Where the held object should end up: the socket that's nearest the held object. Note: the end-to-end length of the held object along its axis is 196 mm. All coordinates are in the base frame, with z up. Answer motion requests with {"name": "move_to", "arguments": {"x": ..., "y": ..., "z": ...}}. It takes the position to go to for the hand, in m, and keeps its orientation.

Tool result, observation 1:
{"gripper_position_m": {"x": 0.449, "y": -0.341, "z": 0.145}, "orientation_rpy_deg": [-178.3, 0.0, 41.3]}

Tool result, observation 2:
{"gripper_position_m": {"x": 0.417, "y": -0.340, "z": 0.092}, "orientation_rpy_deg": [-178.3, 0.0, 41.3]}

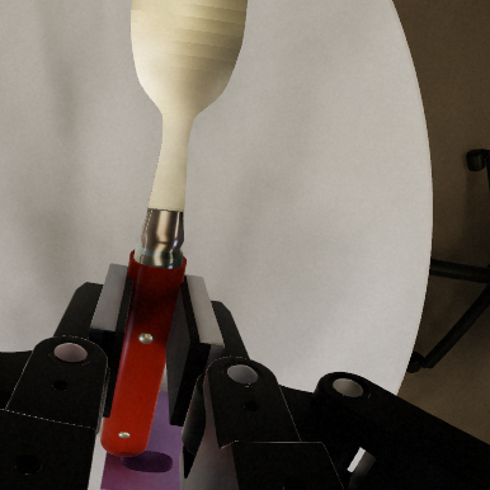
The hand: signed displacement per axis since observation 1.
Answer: {"x": -0.032, "y": 0.001, "z": -0.053}

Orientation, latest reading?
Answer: [-178.3, 0.0, 41.3]
